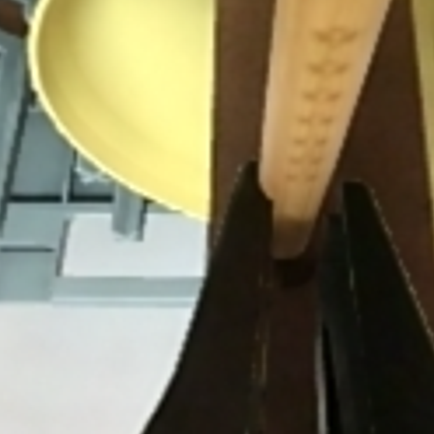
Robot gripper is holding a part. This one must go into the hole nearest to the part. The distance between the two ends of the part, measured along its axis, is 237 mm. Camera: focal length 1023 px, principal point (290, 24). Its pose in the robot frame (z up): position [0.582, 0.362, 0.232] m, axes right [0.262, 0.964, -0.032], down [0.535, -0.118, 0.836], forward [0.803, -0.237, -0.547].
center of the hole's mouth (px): (288, 259)
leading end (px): (280, 234)
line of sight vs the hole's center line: 25.6 degrees
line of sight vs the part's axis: 13.3 degrees
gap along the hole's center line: 17.6 mm
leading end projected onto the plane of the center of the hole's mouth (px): (312, 278)
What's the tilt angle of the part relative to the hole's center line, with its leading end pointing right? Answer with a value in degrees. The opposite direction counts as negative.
-18.4
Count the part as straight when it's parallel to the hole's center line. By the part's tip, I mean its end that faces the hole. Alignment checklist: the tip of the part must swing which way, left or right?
right
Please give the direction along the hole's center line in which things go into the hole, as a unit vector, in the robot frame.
[1.00, 0.00, 0.00]
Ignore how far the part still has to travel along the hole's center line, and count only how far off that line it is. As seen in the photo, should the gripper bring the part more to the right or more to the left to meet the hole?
It should bring it more to the left.
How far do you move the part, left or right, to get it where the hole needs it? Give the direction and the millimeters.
3.8 mm left
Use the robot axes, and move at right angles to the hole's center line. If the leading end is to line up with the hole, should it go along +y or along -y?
-y
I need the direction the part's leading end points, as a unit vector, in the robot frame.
[0.94, -0.32, -0.15]
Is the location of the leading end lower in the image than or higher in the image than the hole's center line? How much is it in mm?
3.3 mm lower
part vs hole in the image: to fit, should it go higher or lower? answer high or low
high
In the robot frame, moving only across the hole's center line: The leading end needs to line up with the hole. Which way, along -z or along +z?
-z
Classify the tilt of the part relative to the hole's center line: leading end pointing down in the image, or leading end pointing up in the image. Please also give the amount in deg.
9.1 degrees up
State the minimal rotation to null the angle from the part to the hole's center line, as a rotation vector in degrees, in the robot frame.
[0, -9, 19]
